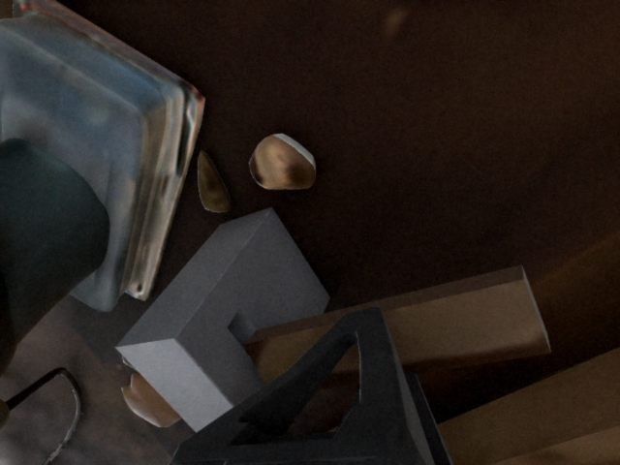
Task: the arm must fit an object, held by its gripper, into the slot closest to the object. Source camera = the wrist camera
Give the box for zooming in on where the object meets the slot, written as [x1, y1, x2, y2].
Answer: [170, 155, 480, 465]
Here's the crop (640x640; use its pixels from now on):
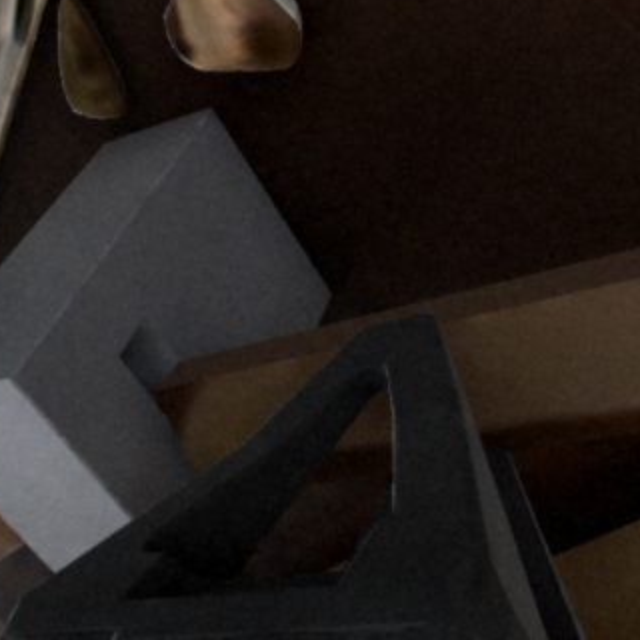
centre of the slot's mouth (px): (168, 380)
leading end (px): (194, 430)
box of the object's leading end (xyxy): [153, 361, 231, 501]
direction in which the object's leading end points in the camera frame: [-0.84, 0.29, 0.45]
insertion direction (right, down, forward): [-0.80, 0.23, 0.55]
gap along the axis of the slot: 0.0061 m
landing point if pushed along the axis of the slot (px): (173, 432)
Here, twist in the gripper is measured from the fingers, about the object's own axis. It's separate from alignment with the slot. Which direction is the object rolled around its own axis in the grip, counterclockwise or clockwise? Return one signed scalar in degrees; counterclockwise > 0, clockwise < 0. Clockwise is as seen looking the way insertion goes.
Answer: -12
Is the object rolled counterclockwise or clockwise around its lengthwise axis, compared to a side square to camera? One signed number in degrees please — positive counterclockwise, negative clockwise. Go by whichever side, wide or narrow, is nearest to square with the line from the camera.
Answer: +28
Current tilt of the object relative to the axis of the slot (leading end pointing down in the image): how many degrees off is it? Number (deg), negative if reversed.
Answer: +5
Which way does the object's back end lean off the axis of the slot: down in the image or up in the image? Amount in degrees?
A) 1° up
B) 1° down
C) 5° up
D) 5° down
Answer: C
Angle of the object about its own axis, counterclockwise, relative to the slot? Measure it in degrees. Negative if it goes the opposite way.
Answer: -14
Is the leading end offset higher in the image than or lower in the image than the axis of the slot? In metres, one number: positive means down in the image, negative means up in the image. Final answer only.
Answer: +0.0109
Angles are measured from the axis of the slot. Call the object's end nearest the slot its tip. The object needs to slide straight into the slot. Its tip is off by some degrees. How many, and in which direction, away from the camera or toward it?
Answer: 5 degrees, toward the camera.
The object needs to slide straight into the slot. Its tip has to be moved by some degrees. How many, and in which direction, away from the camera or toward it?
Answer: 5 degrees, away from the camera.
